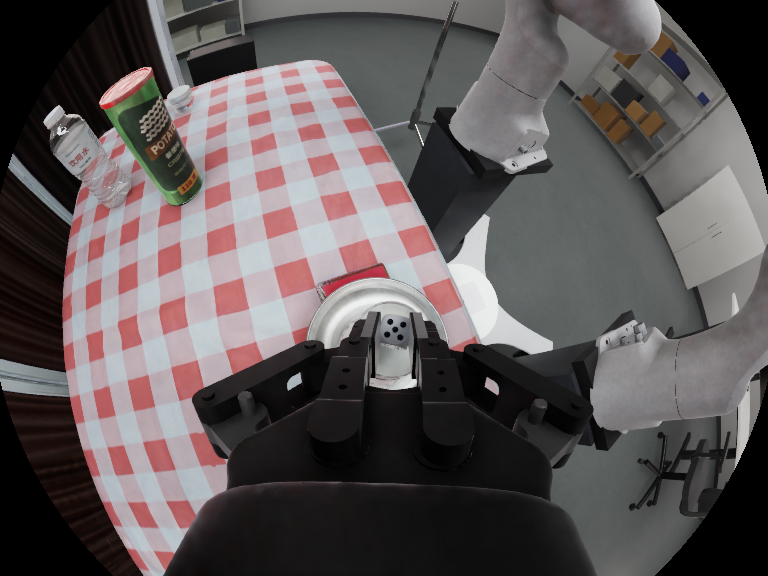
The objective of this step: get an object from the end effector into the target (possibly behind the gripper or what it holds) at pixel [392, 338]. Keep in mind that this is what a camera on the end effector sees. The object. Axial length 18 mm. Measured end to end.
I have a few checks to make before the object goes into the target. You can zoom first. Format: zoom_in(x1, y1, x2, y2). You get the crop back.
zoom_in(300, 270, 430, 400)
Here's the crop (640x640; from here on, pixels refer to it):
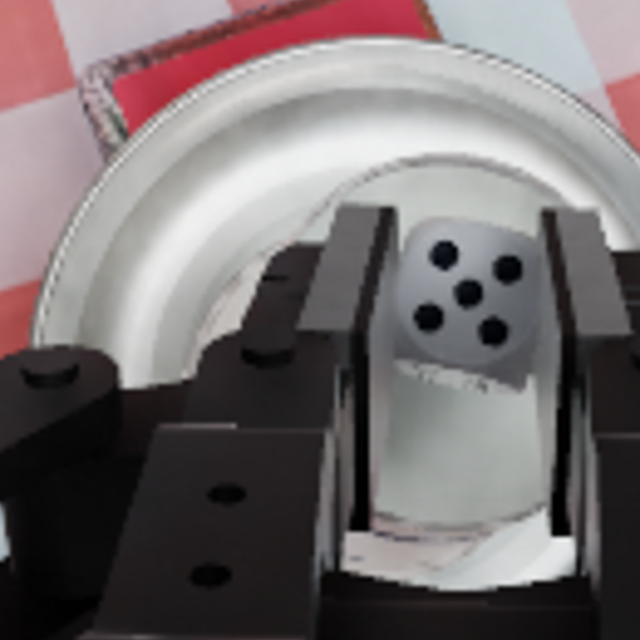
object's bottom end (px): (469, 320)
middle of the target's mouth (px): (454, 338)
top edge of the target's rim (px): (452, 159)
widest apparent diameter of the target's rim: 367 px
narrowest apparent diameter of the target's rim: 357 px
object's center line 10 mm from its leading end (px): (469, 305)
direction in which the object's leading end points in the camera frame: [0.04, 0.34, 0.94]
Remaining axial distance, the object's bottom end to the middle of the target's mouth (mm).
Unclear from nearly end-on: about 0 to 16 mm. A side view would help.
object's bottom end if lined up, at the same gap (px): (475, 323)
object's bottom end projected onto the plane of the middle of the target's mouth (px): (448, 335)
